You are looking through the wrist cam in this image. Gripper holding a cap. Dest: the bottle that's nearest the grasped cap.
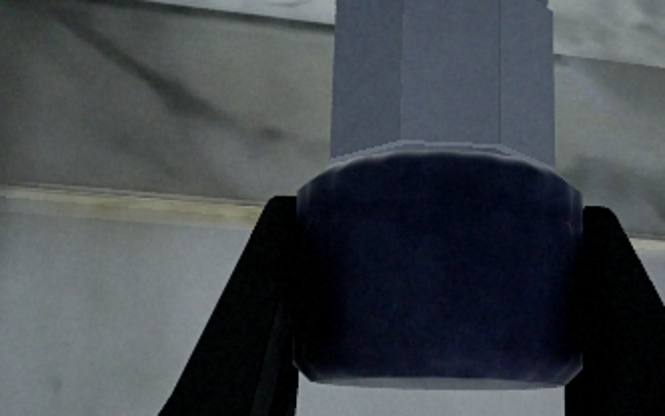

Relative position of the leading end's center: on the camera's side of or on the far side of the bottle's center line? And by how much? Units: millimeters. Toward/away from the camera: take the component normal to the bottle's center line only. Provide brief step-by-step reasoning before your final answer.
Leading end at [438, 186], bottle at [438, 177]
Gap along the axis ≈ 2.5 mm
Pushed straight on, it lands at [439, 166]
Its miss has a component of 10.1 px towards the camera
Scale that way ≈ 2.36 px/mm
Offset = 10.1 / 2.36 = 4.3 mm
So: 4.3 mm to the camera's side

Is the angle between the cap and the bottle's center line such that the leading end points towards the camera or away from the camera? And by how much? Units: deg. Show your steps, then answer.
If it were straight, the cap would be seen about 74° from end-on
It's seen about 75° from end-on
Its tail end leans 75 - 74 = 1° away from the camera, so its leading end points towards the camera
So: 1° towards

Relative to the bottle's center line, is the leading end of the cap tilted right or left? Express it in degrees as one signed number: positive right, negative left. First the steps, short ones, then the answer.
Leading end at [438, 186]
20 mm back along its center line: [436, 350]
If it were straight, that would be at [436, 350]
The difference has a component of 0.8 px right
At about 8.51 px/mm, that's 0.8 / 8.51 = 0.1 mm
Its tail end leans asin(0.1 / 20) = 0° that way
So: 0
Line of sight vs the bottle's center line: 73°
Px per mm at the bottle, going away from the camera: 2.3
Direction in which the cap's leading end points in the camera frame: [0.02, -0.98, 0.19]
